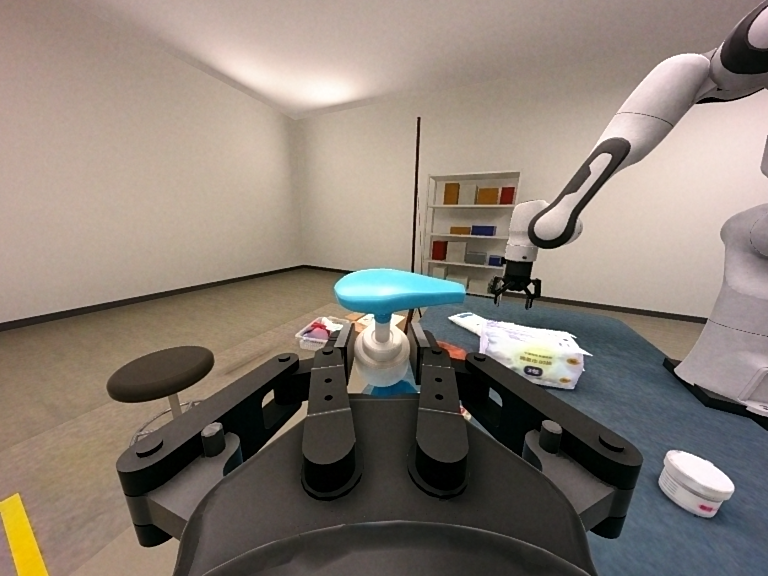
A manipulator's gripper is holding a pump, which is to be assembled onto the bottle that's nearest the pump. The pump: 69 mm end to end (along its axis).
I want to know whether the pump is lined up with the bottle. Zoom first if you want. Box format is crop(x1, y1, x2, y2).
crop(270, 200, 510, 440)
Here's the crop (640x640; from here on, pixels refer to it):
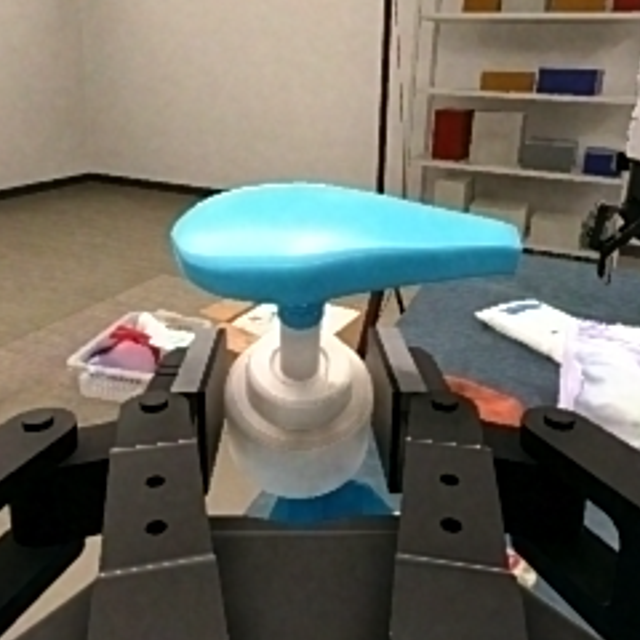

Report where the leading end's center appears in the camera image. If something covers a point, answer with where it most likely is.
[298, 430]

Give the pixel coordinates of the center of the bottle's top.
[332, 514]

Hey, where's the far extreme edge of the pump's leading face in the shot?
[302, 374]

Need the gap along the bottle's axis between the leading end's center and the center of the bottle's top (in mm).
13.4 mm

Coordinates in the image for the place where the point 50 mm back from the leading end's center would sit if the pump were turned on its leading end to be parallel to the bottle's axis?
[304, 240]

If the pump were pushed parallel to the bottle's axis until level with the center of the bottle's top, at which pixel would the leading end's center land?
[296, 476]

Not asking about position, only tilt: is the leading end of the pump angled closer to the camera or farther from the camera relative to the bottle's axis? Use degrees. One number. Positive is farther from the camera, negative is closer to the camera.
24

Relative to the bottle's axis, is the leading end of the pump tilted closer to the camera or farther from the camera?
farther

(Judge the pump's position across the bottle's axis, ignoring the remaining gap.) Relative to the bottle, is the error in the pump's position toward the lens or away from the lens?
Away from the lens

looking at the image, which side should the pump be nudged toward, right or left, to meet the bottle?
right

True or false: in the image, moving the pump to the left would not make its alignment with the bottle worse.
False

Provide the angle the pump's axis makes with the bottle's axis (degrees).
24°
